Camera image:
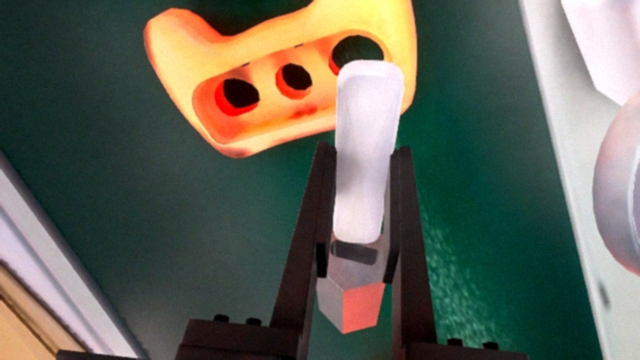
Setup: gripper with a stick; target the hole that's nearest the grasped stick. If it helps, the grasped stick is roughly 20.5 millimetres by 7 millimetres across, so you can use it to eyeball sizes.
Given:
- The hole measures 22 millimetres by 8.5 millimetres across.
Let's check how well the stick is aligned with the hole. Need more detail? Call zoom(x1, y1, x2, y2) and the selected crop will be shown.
zoom(260, 110, 430, 280)
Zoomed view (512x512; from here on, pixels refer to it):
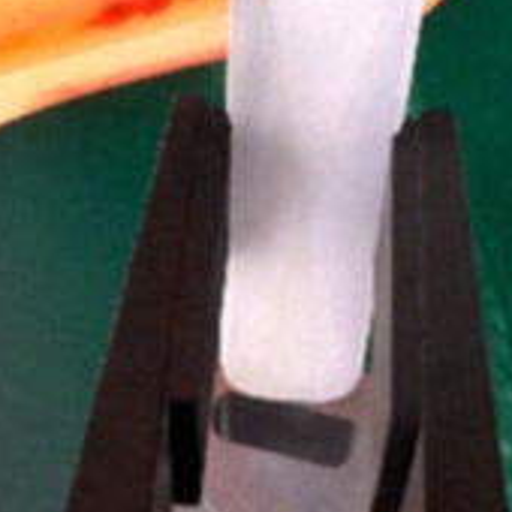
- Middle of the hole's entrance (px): [283, 429]
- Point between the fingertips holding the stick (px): [307, 172]
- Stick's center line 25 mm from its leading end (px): [298, 278]
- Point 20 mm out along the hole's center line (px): [286, 365]
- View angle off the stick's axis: 35°
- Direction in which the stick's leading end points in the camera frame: [0.01, 0.69, 0.73]
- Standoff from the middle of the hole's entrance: 8.6 mm
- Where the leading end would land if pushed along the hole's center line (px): [287, 414]
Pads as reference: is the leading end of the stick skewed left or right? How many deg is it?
0°
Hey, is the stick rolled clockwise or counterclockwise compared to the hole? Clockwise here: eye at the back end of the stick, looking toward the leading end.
Counterclockwise
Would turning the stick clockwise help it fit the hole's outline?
Yes.
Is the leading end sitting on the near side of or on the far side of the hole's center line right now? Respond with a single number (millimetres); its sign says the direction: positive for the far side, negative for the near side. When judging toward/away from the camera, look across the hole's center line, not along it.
2.6
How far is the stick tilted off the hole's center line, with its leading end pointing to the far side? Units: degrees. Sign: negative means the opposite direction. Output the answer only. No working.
-7
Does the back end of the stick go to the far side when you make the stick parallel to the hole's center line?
No
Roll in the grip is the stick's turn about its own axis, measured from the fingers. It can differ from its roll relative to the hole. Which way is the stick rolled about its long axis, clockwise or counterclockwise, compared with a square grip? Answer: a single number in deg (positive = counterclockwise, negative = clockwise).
1
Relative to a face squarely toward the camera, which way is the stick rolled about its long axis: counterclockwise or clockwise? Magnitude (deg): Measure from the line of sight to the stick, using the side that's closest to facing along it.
2° counterclockwise
